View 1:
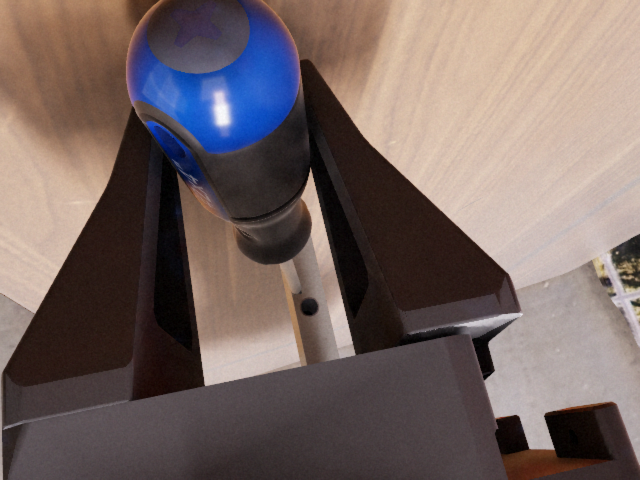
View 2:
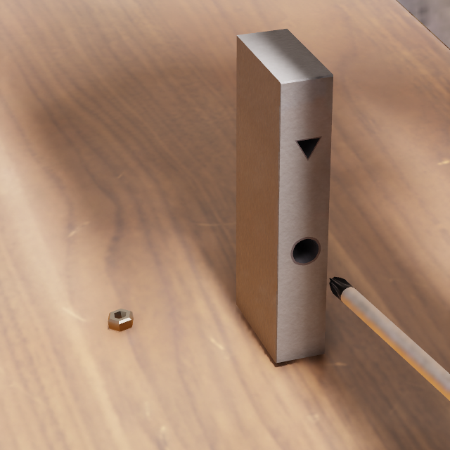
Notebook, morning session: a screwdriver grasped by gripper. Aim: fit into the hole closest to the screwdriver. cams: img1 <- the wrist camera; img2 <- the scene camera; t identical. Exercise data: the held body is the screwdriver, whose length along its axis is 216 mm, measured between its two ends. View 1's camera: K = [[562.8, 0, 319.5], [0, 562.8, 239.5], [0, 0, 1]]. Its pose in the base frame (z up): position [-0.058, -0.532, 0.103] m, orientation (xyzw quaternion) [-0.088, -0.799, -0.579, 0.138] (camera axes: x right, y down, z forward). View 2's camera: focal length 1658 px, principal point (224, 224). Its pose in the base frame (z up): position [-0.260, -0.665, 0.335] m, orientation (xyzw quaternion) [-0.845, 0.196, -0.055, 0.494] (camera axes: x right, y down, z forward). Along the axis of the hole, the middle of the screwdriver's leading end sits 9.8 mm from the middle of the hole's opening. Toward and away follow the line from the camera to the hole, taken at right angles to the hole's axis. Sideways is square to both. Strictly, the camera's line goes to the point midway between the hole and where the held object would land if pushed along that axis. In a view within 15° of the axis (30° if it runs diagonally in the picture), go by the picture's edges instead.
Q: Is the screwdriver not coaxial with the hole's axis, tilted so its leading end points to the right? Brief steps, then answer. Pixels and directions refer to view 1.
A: Leading end at (297, 292)
50 mm back along its center line: (288, 268)
If it were straight, that would be at (302, 265)
The difference has a component of 13.5 px to the left
At about 2.21 px/mm, that's 13.5 / 2.21 = 6.1 mm
Its back end leans asin(6.1 / 50) = 7° that way, so its leading end points to the right
Final answer: yes
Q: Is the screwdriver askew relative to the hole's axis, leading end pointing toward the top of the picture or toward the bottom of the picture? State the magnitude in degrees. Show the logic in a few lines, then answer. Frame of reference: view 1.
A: Leading end at (297, 292)
50 mm back along its center line: (288, 268)
If it were straight, that would be at (302, 265)
The difference has a component of 3.5 px toward the bottom of the picture
At about 2.12 px/mm, that's 3.5 / 2.12 = 1.7 mm
Its back end leans asin(1.7 / 50) = 2° that way, so its leading end points toward the top of the picture
Final answer: 2 degrees up
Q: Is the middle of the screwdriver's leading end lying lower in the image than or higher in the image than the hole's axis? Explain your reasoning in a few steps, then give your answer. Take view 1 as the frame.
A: Leading end at (297, 292), hole at (309, 306)
Gap along the axis ≈ 9.8 mm
Pushed straight in, it lands at (296, 296)
Its miss has a component of 9.7 px toward the top of the picture
Scale that way ≈ 1.78 px/mm
Offset = 9.7 / 1.78 = 5.4 mm
Final answer: higher
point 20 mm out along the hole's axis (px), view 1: (312, 298)
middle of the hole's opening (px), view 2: (305, 251)
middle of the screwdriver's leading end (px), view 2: (332, 280)
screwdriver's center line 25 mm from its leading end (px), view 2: (370, 315)
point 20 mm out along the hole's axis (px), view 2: (328, 279)
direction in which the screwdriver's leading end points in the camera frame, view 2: [-0.44, -0.42, 0.79]
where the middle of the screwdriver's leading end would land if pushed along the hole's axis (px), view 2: (321, 266)
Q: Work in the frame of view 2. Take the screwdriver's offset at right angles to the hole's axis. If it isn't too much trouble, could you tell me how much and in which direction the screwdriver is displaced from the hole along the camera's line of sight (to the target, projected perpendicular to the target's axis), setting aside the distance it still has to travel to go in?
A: 9.0 mm away from the camera
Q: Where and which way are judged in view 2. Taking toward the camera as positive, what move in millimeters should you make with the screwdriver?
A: 9.0 mm
